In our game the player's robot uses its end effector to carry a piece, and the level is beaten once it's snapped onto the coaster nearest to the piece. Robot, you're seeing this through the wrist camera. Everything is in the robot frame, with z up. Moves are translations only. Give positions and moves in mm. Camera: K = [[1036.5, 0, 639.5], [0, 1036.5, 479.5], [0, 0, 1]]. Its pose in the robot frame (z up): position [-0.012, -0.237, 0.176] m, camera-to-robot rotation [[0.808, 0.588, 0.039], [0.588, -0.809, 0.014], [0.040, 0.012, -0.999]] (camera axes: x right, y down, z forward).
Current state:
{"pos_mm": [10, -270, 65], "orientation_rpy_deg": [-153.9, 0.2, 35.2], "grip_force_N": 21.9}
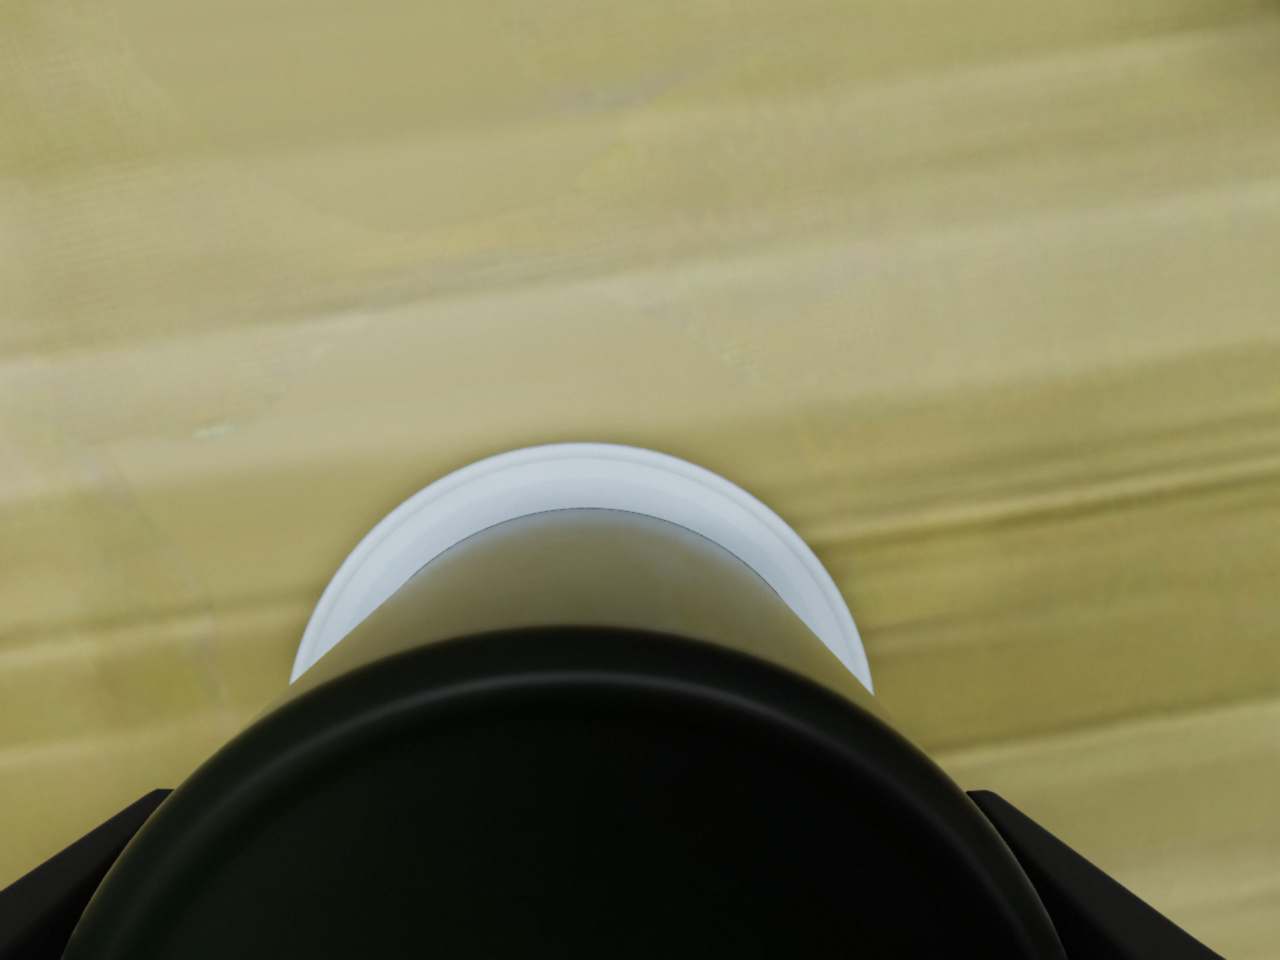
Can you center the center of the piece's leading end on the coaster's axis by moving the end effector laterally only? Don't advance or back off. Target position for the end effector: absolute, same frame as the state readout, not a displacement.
[8, -269, 65]

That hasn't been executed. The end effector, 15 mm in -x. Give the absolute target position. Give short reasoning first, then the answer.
Now at [10, -270, 65]
Move by [-15, 0, 0]
x: 10 - 15 = -5
y: -270 + 0 = -270
z: 65 + 0 = 65
Answer: [-5, -270, 65]
